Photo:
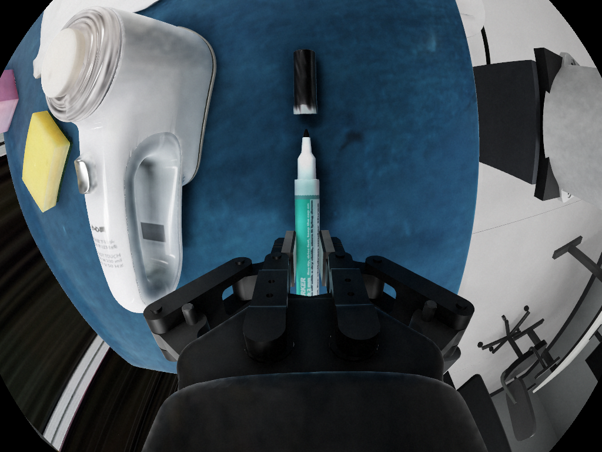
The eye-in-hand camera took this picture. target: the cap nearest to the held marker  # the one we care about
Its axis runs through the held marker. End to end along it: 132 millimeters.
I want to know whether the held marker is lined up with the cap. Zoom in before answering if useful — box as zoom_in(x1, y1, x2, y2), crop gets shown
zoom_in(240, 80, 340, 180)
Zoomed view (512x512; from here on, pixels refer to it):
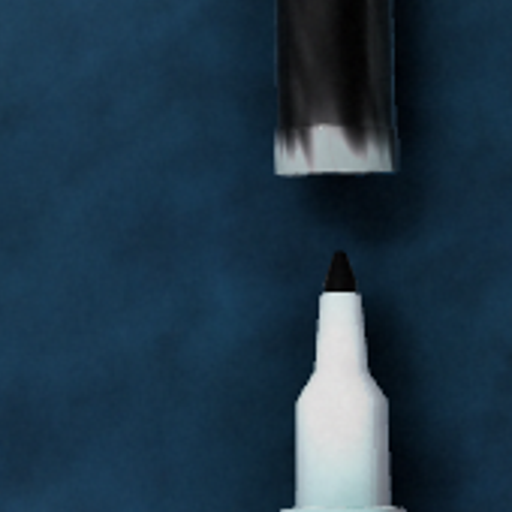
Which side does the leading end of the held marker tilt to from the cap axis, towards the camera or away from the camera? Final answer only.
Away
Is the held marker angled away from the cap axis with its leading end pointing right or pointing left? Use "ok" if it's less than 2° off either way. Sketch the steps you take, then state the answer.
Leading end at (339, 252)
30 mm back along its center line: (343, 478)
If it were straight, that would be at (343, 473)
The difference has a component of 0.7 px left
At about 7.6 px/mm, that's 0.7 / 7.6 = 0.1 mm
Its rear end leans asin(0.1 / 30) = 0° that way
Answer: ok
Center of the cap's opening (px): (336, 174)
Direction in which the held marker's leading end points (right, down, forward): [-0.01, -0.99, -0.15]
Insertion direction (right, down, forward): [-0.02, -0.89, -0.45]
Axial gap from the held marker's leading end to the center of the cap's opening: 10.5 mm
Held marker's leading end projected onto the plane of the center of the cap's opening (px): (338, 174)
